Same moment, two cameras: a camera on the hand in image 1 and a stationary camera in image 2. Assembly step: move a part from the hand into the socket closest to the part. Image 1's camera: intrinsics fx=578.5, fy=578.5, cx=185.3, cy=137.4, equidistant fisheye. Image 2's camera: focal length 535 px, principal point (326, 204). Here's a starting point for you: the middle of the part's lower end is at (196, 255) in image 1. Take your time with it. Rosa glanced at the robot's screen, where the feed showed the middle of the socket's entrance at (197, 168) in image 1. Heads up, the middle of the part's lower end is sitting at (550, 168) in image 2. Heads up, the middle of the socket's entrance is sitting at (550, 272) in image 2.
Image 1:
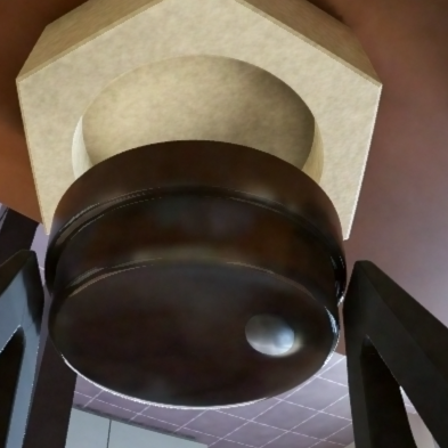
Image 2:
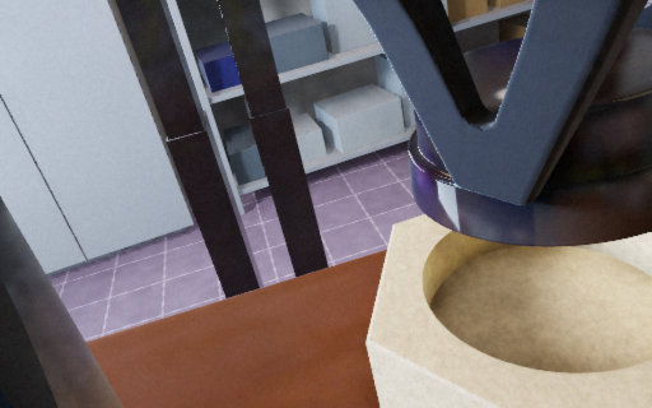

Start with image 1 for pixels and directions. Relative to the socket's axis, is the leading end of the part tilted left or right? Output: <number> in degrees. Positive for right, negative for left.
1
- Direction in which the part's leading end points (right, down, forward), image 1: [0.04, -0.61, 0.79]
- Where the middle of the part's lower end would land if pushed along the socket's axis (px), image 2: (549, 272)
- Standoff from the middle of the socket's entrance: 29.9 mm
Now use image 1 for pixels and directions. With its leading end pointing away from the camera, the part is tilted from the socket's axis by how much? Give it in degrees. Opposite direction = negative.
-3
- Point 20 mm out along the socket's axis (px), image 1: (196, 222)
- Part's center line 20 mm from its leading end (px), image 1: (193, 334)
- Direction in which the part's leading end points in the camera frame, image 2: [0.23, 0.86, 0.45]
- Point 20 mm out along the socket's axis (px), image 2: (550, 205)
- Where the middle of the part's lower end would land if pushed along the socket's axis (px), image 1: (197, 169)
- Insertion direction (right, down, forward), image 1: [0.03, -0.57, 0.82]
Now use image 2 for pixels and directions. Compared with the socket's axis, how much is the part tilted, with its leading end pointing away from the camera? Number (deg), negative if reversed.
-2
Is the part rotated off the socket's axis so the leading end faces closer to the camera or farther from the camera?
Closer
